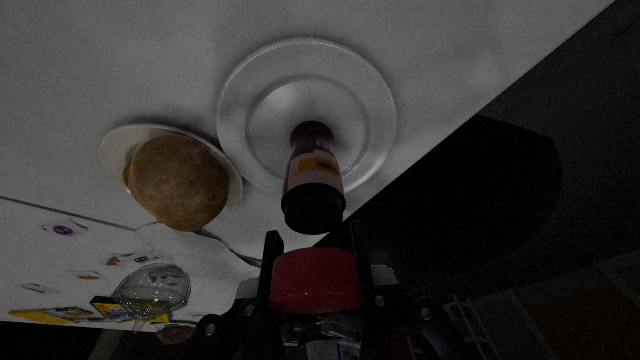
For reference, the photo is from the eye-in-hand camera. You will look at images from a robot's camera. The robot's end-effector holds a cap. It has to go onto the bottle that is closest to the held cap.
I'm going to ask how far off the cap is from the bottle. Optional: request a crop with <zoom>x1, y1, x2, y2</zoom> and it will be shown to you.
<zoom>230, 150, 410, 330</zoom>
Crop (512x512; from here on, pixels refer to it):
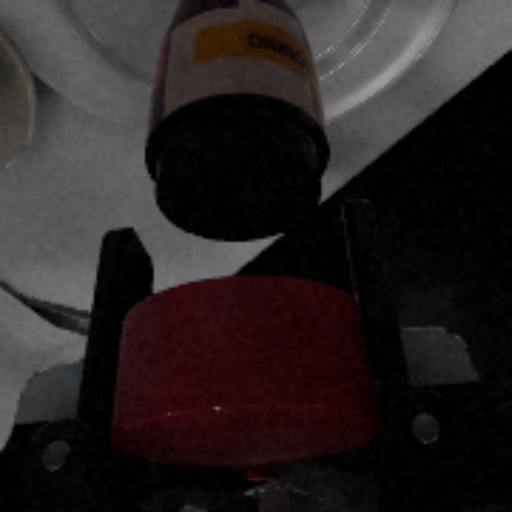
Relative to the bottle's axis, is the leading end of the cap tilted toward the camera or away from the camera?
Toward
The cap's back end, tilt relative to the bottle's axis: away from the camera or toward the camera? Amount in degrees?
Away, 5°
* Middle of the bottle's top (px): (238, 196)
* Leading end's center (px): (244, 324)
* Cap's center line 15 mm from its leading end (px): (246, 404)
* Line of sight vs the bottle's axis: 54°
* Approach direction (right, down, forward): [-0.04, -0.68, 0.73]
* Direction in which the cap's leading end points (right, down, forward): [-0.05, -0.74, 0.67]
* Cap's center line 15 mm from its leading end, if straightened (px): (246, 402)
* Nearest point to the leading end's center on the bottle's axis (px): (241, 325)
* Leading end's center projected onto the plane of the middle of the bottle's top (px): (240, 195)
